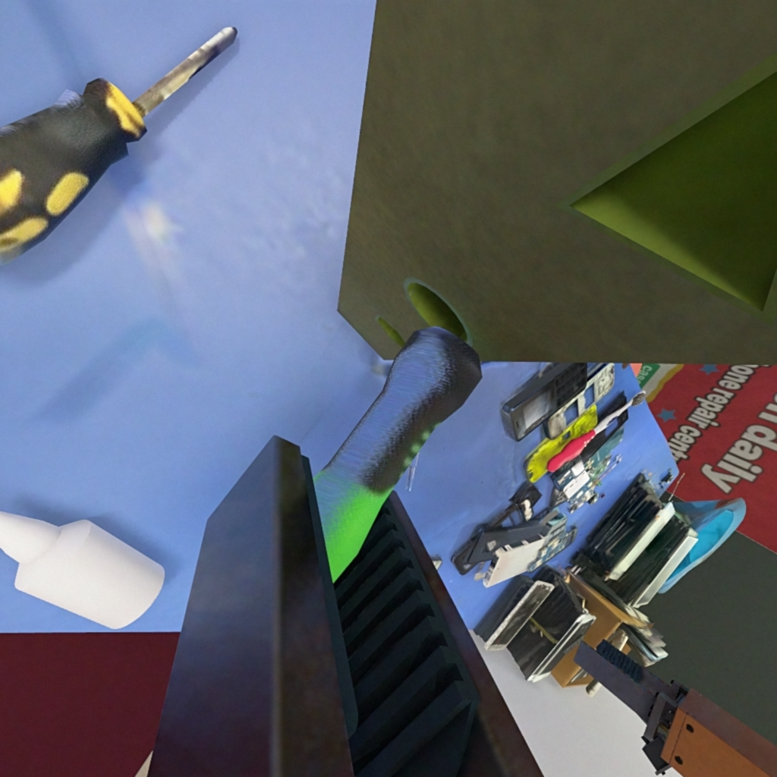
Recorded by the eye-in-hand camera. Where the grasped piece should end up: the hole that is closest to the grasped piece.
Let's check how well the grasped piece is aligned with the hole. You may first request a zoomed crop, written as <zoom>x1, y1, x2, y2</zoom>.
<zoom>150, 60, 610, 520</zoom>
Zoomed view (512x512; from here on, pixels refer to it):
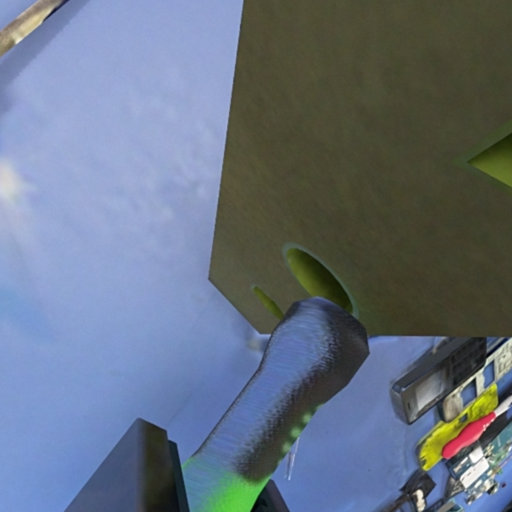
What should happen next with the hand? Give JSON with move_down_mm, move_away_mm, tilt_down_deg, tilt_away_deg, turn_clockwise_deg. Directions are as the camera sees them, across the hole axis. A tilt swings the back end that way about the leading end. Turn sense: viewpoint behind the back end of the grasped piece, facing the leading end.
{"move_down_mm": -6.9, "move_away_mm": 7.7, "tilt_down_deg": -10, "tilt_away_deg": -4, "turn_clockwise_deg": 0}
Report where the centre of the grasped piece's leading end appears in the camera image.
[339, 315]
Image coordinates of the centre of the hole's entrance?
[318, 284]
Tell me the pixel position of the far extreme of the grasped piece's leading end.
[332, 319]
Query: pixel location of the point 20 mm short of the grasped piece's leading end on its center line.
[273, 408]
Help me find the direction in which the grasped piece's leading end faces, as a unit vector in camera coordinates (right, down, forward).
[0.58, -0.81, -0.01]
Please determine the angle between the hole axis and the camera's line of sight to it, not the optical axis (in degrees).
72
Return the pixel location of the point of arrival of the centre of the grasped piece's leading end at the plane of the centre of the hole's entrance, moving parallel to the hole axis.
[354, 300]
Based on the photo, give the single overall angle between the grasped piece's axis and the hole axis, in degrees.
11
